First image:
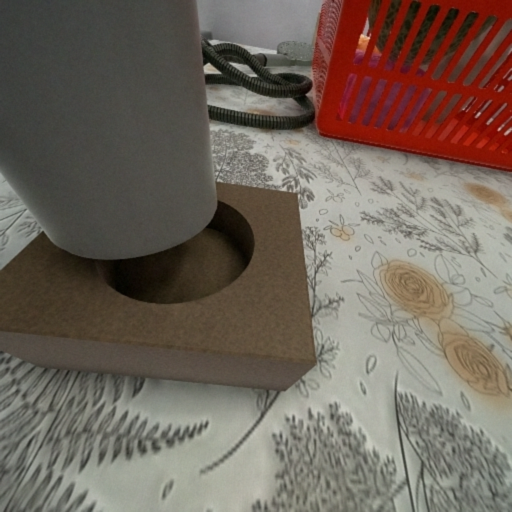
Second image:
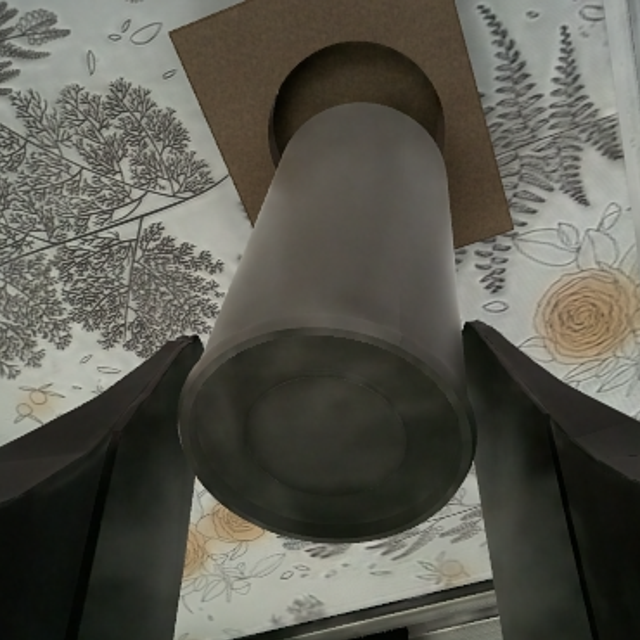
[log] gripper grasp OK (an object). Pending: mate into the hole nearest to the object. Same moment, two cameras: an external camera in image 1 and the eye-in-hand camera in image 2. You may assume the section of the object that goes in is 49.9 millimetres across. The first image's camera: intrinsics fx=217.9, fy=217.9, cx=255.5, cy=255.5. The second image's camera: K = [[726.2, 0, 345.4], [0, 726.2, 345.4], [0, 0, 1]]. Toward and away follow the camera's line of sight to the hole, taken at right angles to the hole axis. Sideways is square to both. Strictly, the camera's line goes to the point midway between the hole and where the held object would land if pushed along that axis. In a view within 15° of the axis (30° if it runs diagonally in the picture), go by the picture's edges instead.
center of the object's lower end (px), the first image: (143, 211)
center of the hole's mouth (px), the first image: (180, 237)
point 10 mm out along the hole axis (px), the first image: (176, 214)
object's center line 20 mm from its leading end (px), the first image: (120, 147)
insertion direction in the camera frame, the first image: [-0.12, 0.65, 0.75]
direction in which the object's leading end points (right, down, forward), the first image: [-0.02, 0.75, 0.66]
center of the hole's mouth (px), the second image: (356, 136)
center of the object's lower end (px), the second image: (362, 185)
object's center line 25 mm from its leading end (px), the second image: (357, 222)
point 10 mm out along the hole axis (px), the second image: (357, 143)
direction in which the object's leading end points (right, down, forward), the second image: [0.08, -0.58, 0.81]
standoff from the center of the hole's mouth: 6.9 mm
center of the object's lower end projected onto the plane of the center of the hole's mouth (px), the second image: (361, 179)
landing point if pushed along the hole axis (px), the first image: (148, 227)

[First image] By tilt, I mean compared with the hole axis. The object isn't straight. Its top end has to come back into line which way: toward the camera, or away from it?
toward

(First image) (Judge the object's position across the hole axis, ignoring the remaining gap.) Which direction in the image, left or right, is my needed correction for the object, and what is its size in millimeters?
Right, 9.8 mm

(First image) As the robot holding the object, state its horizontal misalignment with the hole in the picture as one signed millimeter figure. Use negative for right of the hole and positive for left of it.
+9.8 mm

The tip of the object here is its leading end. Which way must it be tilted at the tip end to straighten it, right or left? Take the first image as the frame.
left

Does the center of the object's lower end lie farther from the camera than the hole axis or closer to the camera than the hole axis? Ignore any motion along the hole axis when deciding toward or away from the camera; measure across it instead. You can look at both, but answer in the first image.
farther
